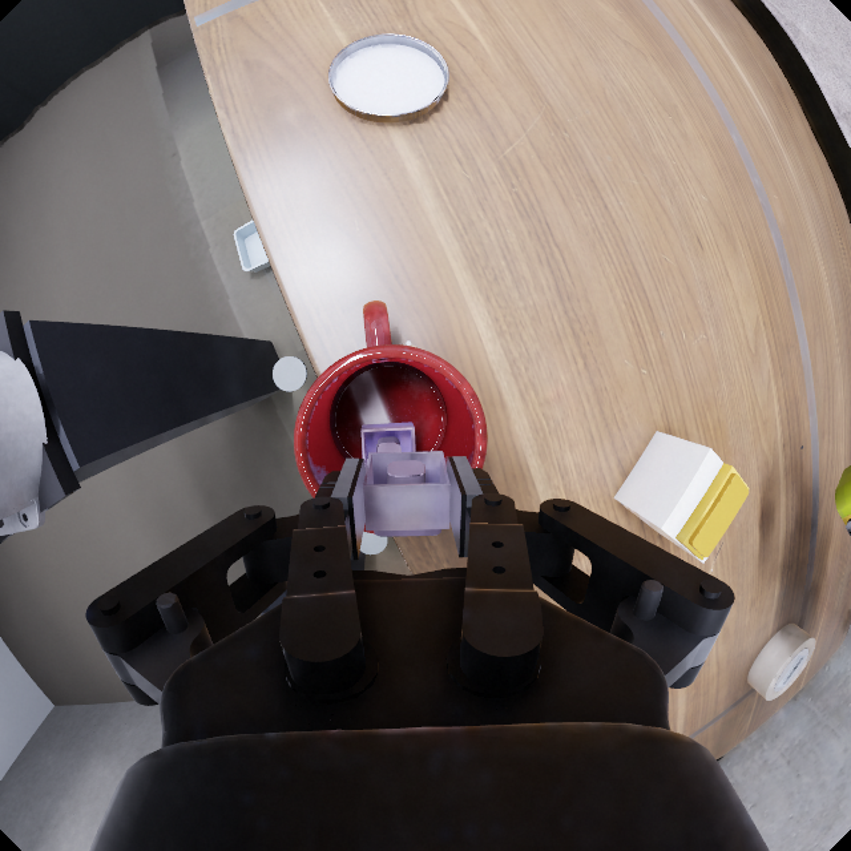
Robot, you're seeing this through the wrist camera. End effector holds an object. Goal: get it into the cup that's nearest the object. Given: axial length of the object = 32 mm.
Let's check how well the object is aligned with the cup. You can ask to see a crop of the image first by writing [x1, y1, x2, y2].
[160, 290, 510, 640]
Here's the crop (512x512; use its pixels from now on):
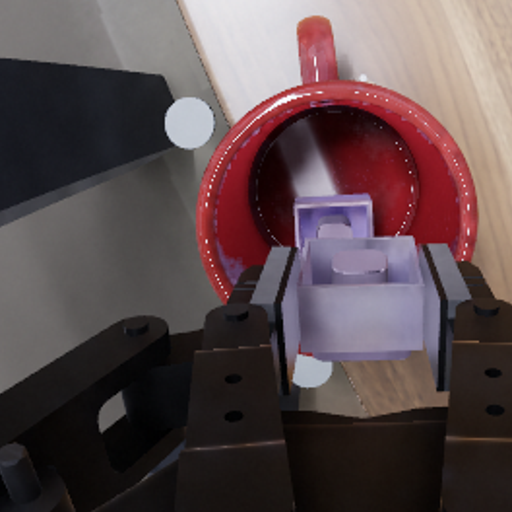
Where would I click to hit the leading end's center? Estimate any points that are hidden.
(359, 266)
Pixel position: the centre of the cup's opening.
(338, 227)
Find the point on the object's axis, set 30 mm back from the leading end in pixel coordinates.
(361, 316)
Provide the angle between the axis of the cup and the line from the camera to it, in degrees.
13 deg
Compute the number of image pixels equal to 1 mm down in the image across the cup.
3.1
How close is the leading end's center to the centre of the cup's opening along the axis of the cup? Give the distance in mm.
Can't tell exactly from nearly end-on: about 2 to 22 mm. A look from the side would help.
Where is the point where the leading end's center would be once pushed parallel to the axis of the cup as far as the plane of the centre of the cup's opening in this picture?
(357, 254)
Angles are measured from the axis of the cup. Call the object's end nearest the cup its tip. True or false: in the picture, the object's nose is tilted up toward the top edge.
True
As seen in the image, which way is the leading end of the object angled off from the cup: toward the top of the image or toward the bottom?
top
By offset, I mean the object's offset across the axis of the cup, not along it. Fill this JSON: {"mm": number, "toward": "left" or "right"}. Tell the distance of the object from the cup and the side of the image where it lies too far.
{"mm": 6.0, "toward": "right"}
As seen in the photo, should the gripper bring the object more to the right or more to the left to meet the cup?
It should bring it more to the left.
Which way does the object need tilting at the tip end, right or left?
Left
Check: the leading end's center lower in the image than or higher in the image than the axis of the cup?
lower
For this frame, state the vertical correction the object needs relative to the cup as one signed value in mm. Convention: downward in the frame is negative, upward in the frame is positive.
+9.0 mm
